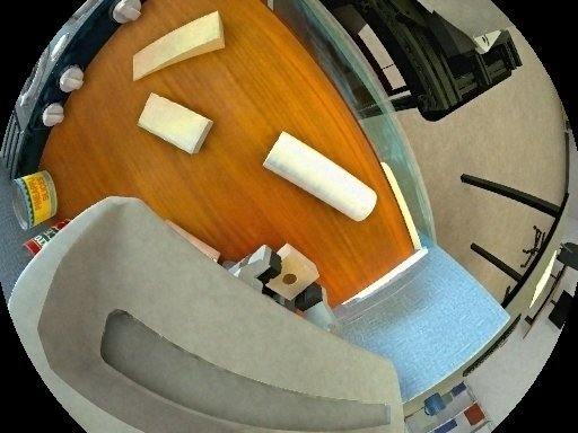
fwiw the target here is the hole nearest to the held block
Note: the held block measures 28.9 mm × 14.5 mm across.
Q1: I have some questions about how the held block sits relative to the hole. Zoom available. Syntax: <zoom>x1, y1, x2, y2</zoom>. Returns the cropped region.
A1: <zoom>230, 230, 350, 350</zoom>
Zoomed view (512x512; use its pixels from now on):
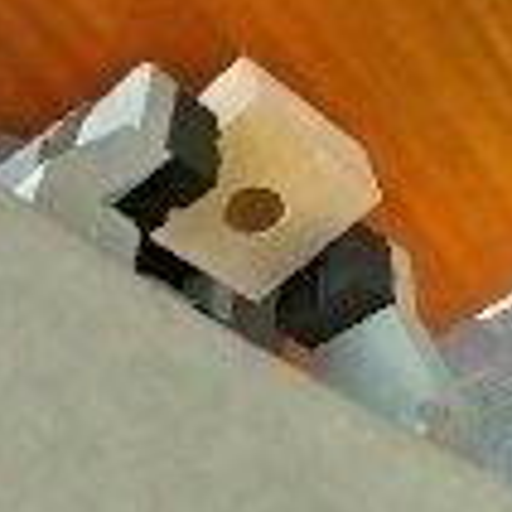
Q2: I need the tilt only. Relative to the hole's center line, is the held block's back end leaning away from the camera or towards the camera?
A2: away
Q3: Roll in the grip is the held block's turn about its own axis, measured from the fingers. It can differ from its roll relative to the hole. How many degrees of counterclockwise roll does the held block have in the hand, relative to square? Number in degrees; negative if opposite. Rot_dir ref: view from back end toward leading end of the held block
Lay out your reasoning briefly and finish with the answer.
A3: Across its leading end, its midline runs from (123, 193) to (252, 276)
Square in the fingers, that would run from (123, 192) to (252, 278)
So it's rolled about 1° counterclockwise
Final answer: 1
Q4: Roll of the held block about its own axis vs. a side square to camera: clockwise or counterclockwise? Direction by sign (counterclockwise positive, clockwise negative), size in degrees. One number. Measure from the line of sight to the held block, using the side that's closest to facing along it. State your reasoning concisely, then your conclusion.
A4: Across its leading end, its midline runs from (123, 193) to (252, 276)
Square to the camera, that would run from (133, 174) to (248, 300)
So it's rolled about 30° counterclockwise
Final answer: 30
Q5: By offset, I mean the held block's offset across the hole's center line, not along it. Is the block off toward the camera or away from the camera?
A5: toward the camera
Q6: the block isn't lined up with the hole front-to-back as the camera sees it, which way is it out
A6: forward, toward the camera
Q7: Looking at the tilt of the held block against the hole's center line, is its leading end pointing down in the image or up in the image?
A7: down
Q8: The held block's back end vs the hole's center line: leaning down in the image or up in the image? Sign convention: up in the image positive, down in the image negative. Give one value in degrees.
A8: 13
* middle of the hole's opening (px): (174, 247)
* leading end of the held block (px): (190, 237)
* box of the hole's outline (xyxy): [94, 169, 244, 322]
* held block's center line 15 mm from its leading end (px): (251, 183)
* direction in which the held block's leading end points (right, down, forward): [-0.68, 0.70, 0.20]
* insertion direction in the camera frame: [-0.67, 0.53, 0.53]
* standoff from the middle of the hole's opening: 6.9 mm
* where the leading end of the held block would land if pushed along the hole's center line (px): (165, 249)
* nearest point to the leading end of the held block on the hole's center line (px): (199, 235)
